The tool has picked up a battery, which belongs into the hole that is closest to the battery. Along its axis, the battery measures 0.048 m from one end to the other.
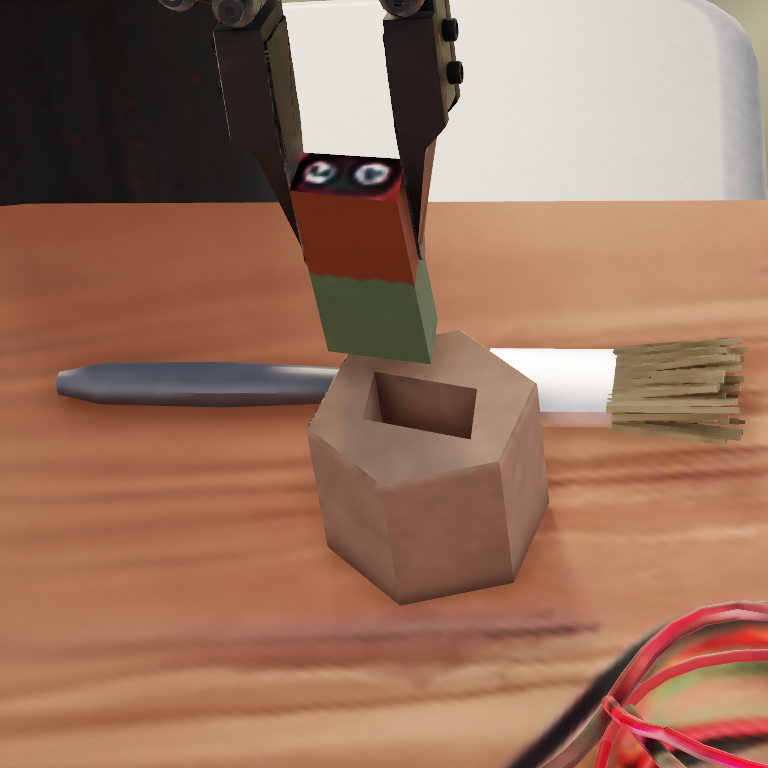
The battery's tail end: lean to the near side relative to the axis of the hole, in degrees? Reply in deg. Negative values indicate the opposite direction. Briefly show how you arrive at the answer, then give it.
If it were straight, the battery would be seen about 49° from end-on
It's seen about 51° from end-on
Its tail end leans 51 - 49 = 2° to the far side, so its lower end points to the near side
Final answer: -2
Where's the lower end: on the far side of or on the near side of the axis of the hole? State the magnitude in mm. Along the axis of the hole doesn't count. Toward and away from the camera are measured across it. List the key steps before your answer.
Lower end at (384, 336), hole at (421, 404)
Gap along the axis ≈ 9.8 mm
Pushed straight in, it lands at (389, 366)
Its miss has a component of 42.4 px to the far side
Scale that way ≈ 2.83 px/mm
Offset = 42.4 / 2.83 = 15.0 mm
Final answer: Far side, 15.0 mm
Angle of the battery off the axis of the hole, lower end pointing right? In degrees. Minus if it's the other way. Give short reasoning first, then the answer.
Lower end at (384, 336)
30 mm back along its center line: (362, 236)
If it were straight, that would be at (369, 239)
The difference has a component of 7.0 px left
At about 4.35 px/mm, that's 7.0 / 4.35 = 1.6 mm
Its tail end leans asin(1.6 / 30) = 3° that way, so its lower end points right
Final answer: +3
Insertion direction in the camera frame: [0.11, 0.73, 0.67]
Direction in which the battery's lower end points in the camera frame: [0.17, 0.75, 0.64]
